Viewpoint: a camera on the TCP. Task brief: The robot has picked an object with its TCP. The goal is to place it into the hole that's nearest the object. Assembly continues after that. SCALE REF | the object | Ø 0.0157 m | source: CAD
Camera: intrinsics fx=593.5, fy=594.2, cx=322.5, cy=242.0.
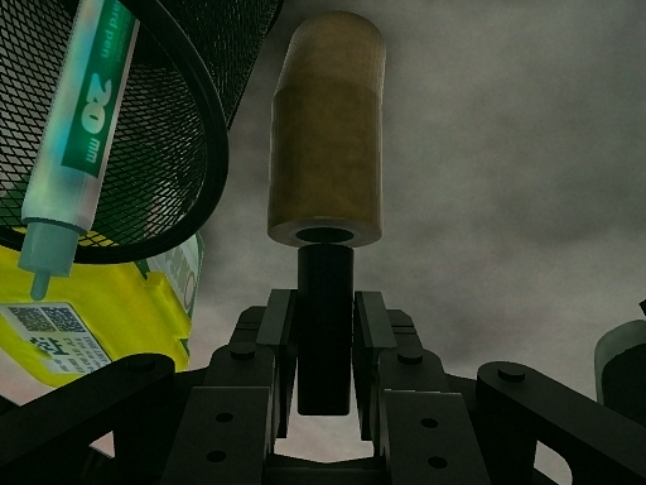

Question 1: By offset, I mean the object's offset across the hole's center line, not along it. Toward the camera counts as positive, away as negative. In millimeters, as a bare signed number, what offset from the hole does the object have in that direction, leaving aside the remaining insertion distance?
10

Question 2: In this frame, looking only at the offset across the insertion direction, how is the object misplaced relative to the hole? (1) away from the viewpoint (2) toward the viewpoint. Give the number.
2

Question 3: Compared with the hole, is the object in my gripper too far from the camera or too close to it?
It's too close to the camera.
